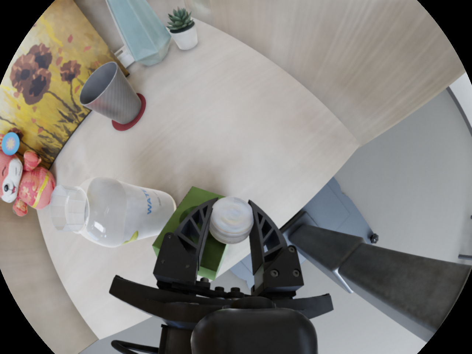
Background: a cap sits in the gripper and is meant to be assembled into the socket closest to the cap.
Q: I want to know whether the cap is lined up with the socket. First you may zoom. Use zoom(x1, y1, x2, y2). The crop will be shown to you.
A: zoom(150, 170, 300, 320)
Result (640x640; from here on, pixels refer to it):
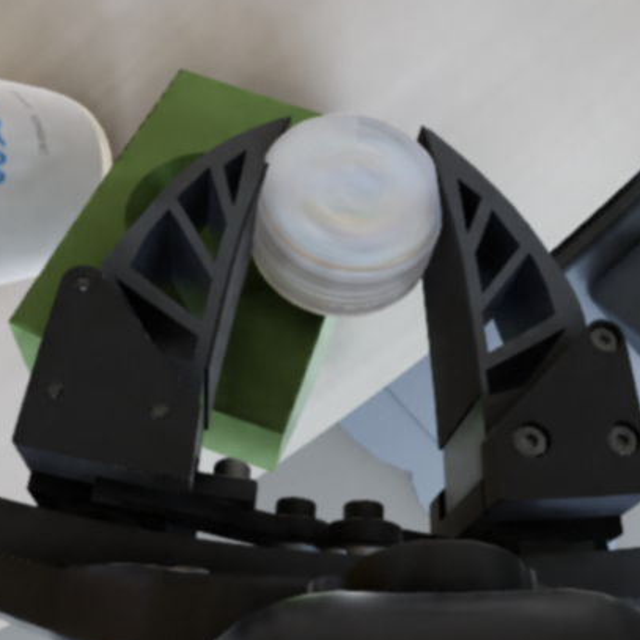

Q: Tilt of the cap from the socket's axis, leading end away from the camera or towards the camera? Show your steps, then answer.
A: Leading end at (340, 233)
20 mm back along its center line: (353, 188)
If it were straight, that would be at (354, 175)
The difference has a component of 12.4 px towards the camera
At about 3.68 px/mm, that's 12.4 / 3.68 = 3.4 mm
Its back end leans asin(3.4 / 20) = 10° that way, so its leading end points away from the camera
So: away

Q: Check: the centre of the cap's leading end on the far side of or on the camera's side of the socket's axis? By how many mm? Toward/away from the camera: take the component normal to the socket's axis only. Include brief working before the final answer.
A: Leading end at (340, 233), socket at (216, 220)
Gap along the axis ≈ 10.9 mm
Pushed straight in, it lands at (333, 261)
Its miss has a component of 23.2 px towards the camera
Scale that way ≈ 3.37 px/mm
Offset = 23.2 / 3.37 = 6.9 mm
So: camera's side, 6.9 mm

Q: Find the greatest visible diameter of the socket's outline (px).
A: 184 px

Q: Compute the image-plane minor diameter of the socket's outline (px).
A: 146 px

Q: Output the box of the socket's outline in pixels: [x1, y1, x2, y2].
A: [124, 152, 308, 298]

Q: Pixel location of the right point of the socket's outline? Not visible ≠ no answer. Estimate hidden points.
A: (308, 234)

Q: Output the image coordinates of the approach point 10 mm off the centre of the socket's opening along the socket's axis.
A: (217, 193)

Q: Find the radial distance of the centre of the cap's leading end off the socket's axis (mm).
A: 29.5 mm
